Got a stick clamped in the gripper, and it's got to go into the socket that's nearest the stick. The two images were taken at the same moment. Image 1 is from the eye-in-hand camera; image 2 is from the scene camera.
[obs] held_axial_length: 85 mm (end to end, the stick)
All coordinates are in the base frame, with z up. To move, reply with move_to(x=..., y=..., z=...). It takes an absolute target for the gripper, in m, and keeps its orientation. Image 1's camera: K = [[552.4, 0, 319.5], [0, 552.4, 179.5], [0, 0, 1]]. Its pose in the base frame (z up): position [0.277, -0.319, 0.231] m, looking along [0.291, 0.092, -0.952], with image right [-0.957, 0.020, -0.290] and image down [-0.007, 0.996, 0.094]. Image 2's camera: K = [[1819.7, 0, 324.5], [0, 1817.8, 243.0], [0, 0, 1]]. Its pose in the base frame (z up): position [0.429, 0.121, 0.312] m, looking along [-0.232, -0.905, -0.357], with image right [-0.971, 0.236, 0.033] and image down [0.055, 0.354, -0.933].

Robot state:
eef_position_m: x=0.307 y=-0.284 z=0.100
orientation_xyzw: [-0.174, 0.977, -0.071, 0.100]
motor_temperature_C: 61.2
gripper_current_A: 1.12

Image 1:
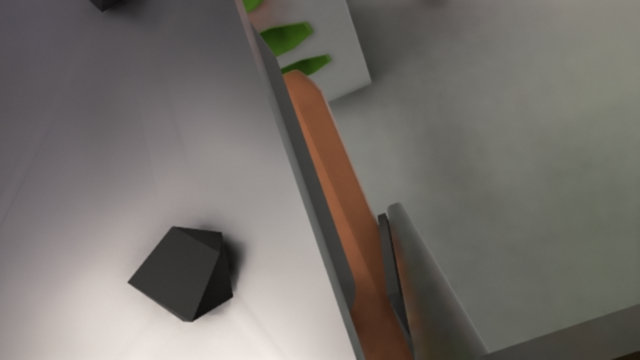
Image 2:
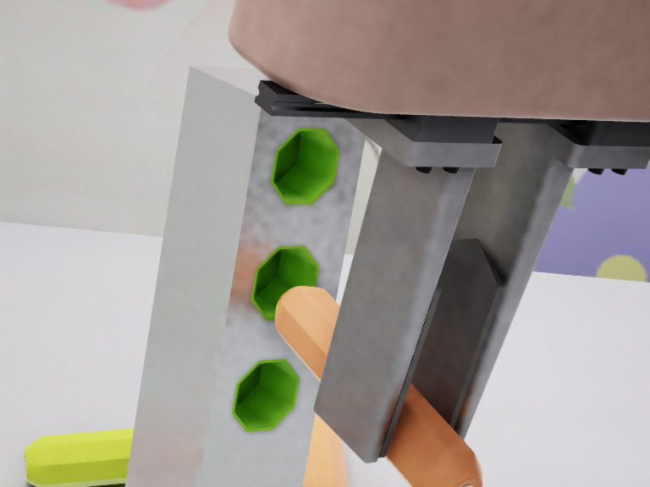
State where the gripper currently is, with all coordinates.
x=0.307 y=-0.284 z=0.100

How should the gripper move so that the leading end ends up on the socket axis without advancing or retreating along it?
move_to(x=0.306, y=-0.285, z=0.103)

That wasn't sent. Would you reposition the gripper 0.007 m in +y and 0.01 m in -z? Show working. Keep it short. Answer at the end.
Now at x=0.307 y=-0.284 z=0.100
Move by x=0.000 y=0.007 z=-0.010
x: 0.307 + 0.000 = 0.307
y: -0.284 + 0.007 = -0.277
z: 0.100 - 0.010 = 0.090
Answer: move_to(x=0.307, y=-0.277, z=0.090)

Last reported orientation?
[-0.174, 0.977, -0.071, 0.100]
